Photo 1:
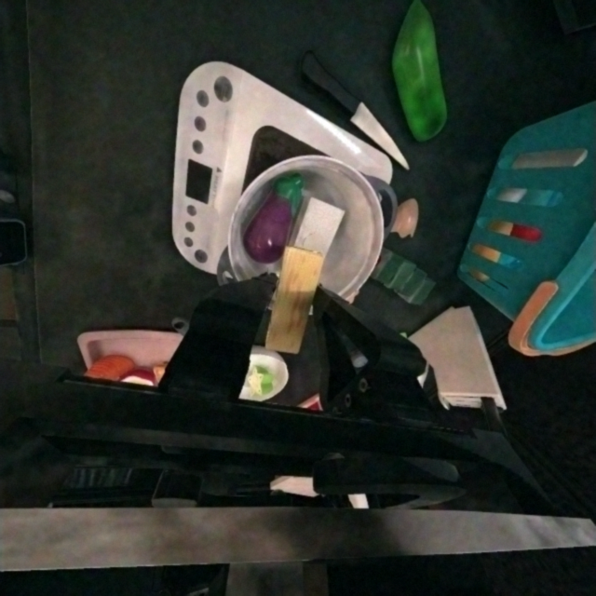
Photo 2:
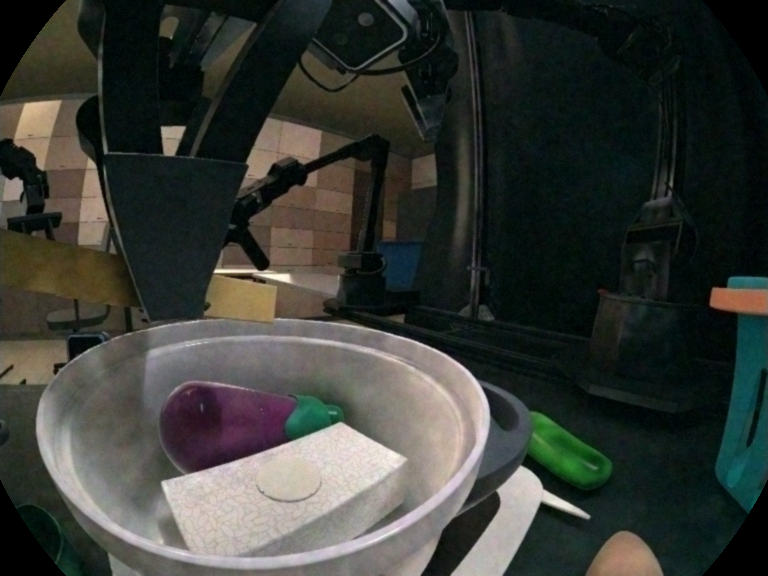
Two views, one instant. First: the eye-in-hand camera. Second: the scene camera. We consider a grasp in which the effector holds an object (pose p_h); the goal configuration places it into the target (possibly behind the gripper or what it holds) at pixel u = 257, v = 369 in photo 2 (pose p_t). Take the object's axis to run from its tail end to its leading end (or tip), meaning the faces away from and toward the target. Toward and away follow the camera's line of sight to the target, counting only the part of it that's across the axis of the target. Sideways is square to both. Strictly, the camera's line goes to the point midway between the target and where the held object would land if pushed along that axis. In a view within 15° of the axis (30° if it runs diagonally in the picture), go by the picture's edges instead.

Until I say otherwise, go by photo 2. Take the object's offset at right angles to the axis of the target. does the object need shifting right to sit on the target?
yes
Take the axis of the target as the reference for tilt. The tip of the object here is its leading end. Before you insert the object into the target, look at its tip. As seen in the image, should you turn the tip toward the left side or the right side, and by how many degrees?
The right side, 9 degrees
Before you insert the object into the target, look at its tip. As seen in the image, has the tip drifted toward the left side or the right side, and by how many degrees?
The left side, 9 degrees
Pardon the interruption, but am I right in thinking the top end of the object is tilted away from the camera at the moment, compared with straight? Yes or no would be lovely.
Yes
